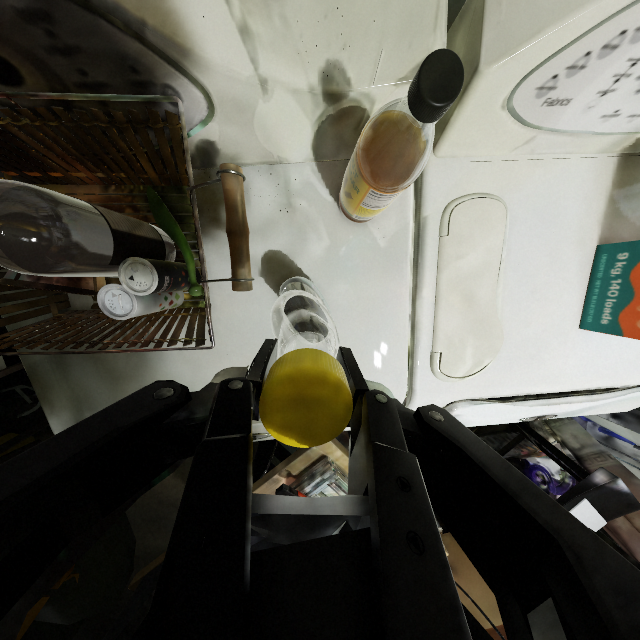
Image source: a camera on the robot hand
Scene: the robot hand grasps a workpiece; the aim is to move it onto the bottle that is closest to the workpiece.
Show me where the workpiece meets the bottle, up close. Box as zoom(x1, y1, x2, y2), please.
zoom(230, 320, 350, 440)
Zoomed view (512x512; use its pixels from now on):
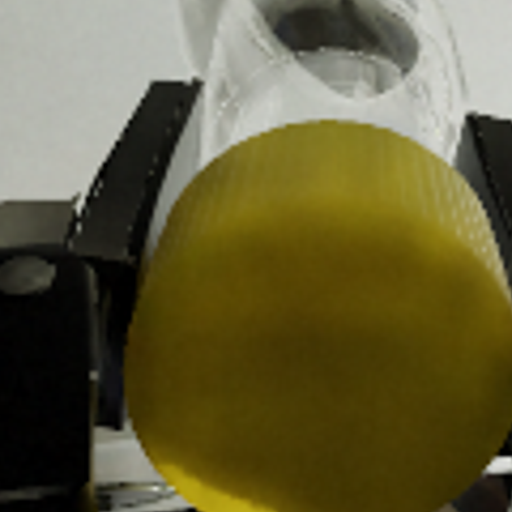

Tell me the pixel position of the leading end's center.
(327, 275)

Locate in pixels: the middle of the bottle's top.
(327, 230)

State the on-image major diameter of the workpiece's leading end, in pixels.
340 px

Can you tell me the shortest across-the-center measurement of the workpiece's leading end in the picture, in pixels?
296 px

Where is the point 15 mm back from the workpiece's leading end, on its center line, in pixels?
(326, 378)

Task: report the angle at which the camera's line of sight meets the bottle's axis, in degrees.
27 deg

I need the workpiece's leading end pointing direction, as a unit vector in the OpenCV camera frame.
[-0.06, -0.26, 0.96]

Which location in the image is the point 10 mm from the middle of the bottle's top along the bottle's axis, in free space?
(326, 276)

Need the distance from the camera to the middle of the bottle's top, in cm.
9.9 cm

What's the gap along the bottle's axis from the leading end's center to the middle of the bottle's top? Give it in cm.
1.11 cm

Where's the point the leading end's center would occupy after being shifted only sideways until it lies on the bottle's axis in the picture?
(325, 282)

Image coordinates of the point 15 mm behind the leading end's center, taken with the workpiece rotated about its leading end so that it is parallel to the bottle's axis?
(326, 369)

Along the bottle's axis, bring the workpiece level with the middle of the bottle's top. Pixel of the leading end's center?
(328, 224)

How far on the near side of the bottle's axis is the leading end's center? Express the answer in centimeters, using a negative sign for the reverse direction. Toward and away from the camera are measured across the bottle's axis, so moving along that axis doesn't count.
0.08

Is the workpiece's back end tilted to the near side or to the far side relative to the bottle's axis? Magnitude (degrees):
far side, 4 deg
